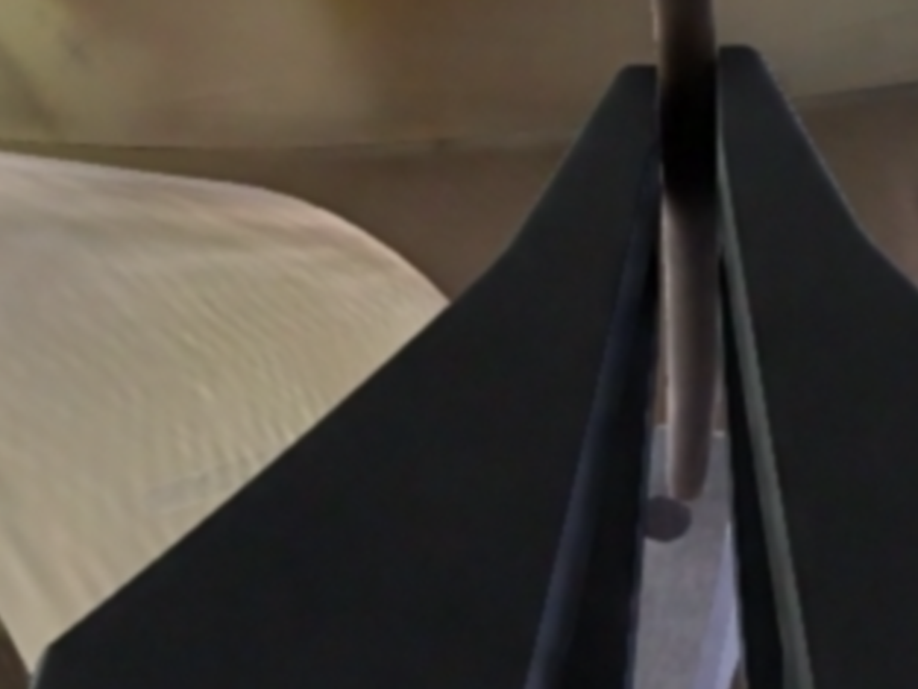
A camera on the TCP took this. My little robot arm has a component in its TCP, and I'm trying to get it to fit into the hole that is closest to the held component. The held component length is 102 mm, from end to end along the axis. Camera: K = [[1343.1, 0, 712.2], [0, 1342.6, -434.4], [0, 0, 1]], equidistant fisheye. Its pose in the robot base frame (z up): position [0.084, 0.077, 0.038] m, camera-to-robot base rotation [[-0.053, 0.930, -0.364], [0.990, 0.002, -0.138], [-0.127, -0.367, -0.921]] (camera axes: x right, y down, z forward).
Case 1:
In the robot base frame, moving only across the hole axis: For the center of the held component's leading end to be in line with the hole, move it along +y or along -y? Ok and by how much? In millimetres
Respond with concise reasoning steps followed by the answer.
Move right ≈ -3.6 mm, along [-0.21, 0.96, -0.20]
Move to the far side ≈ -2.6 mm, along [-0.68, -0.29, -0.67]
y: -3.6 × 0.96 + -2.6 × -0.29 = -2.7 mm
Answer: 2.7 mm -y
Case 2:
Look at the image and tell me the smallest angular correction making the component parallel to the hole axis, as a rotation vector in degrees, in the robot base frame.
[2, -1, 2]
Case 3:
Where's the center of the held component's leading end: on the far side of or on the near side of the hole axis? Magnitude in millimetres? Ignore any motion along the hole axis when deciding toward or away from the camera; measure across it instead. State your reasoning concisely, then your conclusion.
Leading end at (687, 491), hole at (662, 518)
Gap along the axis ≈ 1.4 mm
Pushed straight in, it lands at (688, 496)
Its miss has a component of 17.7 px to the far side
Scale that way ≈ 6.7 px/mm
Offset = 17.7 / 6.7 = 2.6 mm
Answer: 2.6 mm to the far side
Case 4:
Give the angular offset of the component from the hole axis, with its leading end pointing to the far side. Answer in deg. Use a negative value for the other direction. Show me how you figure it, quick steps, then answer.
If it were straight, the component would be seen about 27° from end-on
It's seen about 25° from end-on
Its back end leans 27 - 25 = 2° to the near side, so its leading end points to the far side
Answer: 2
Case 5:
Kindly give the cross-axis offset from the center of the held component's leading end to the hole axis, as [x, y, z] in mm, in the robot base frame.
[2.6, -2.7, 2.5]
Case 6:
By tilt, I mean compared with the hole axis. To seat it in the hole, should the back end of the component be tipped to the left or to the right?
left
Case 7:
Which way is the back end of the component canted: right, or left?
It's canted right.
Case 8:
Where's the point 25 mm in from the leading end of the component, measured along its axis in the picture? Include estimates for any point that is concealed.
(685, 400)
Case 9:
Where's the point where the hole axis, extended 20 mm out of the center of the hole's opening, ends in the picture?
(648, 447)
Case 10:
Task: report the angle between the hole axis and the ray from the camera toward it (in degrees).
26
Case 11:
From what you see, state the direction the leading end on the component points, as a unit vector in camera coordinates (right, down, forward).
[0.00, 0.91, 0.42]
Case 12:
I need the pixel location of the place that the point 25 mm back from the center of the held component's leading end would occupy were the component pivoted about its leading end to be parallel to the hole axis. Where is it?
(672, 396)
